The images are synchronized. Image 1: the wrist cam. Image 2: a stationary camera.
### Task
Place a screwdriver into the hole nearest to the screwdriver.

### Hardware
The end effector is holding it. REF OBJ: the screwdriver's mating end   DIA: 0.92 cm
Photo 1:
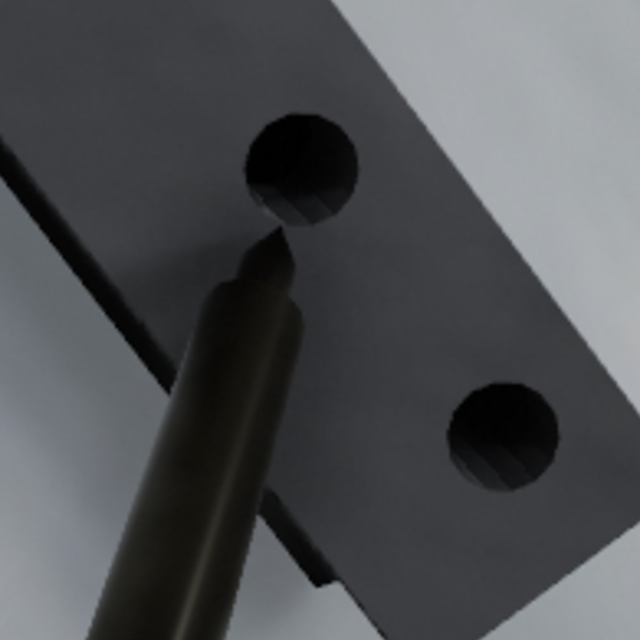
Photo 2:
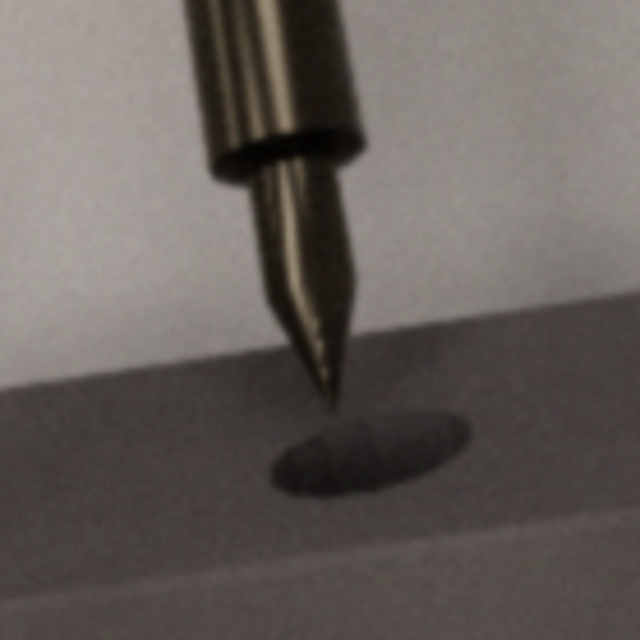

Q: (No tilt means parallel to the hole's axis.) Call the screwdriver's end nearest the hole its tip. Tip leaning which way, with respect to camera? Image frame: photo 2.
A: Toward the camera.

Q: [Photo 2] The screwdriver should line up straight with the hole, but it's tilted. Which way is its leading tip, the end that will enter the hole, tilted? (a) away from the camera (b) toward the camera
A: b

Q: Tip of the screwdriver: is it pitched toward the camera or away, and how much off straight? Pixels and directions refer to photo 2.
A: Toward, 30°

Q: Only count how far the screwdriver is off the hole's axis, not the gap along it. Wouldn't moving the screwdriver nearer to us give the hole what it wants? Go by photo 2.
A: Yes

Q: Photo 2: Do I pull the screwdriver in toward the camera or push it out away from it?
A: Pull it in toward the camera, 5 mm.

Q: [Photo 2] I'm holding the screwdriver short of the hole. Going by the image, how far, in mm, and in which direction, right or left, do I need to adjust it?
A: 2 mm, right

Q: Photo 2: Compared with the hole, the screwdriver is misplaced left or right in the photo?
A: Left
